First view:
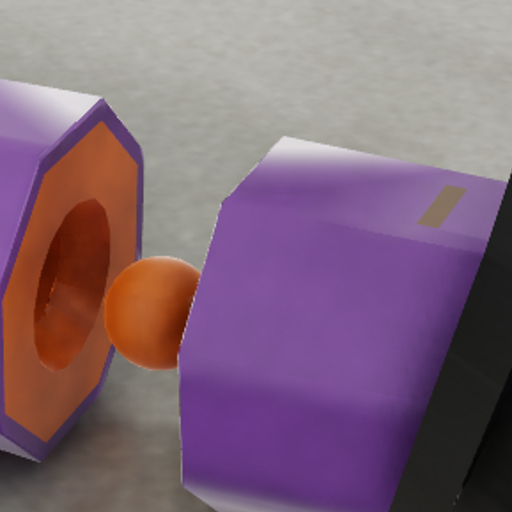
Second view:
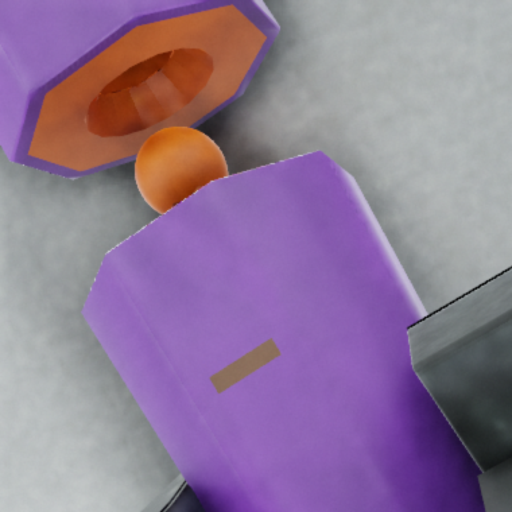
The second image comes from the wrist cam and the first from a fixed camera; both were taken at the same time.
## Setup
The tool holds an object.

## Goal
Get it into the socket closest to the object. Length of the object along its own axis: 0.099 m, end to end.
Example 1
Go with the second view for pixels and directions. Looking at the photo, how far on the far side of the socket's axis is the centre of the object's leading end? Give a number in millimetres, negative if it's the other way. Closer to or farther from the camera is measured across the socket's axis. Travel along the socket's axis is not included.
0.3
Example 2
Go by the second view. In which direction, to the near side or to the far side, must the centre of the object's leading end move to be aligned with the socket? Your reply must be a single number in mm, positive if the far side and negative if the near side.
-0.3
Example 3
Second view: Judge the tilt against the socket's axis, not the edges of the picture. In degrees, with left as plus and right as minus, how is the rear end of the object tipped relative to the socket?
+2°
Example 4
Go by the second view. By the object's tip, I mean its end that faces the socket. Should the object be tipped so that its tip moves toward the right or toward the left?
Its tip should move toward the left.
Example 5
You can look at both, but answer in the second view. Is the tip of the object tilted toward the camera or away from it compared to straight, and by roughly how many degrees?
Away from the camera, 4°
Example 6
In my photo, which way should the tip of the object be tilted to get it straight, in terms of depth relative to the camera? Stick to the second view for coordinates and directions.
Toward the camera
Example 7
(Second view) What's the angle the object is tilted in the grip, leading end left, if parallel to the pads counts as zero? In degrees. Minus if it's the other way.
1
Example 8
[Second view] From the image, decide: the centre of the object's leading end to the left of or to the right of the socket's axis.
Left
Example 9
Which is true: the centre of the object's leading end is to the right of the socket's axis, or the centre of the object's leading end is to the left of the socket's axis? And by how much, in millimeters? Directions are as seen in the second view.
1.7 mm left
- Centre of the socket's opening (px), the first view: (72, 284)
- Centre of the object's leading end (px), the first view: (109, 303)
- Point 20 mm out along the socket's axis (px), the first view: (260, 334)
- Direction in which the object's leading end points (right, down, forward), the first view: [-0.90, -0.24, 0.36]
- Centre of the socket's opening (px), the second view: (150, 93)
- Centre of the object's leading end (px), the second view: (159, 135)
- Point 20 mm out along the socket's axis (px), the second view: (237, 234)
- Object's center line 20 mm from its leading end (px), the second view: (241, 276)
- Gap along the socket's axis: 4.9 mm
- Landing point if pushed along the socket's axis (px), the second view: (138, 101)
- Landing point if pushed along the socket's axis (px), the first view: (64, 291)
